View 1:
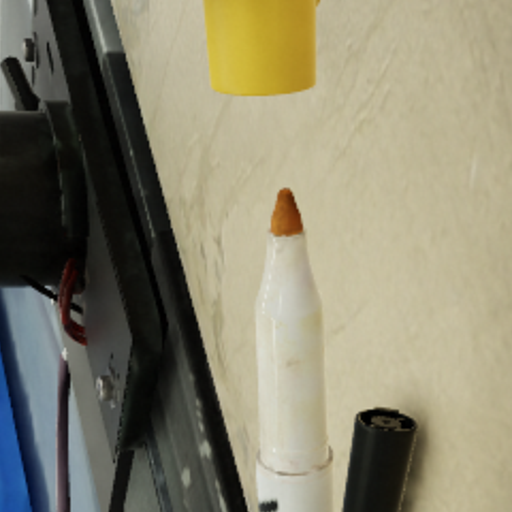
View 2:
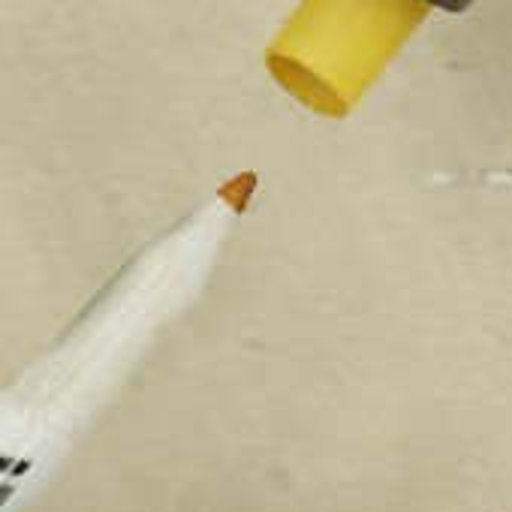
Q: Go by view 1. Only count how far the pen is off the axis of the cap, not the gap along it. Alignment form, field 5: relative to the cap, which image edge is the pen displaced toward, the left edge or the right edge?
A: Right edge
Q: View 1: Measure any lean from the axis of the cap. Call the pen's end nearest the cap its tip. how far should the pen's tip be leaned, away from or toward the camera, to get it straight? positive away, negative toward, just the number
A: +4°
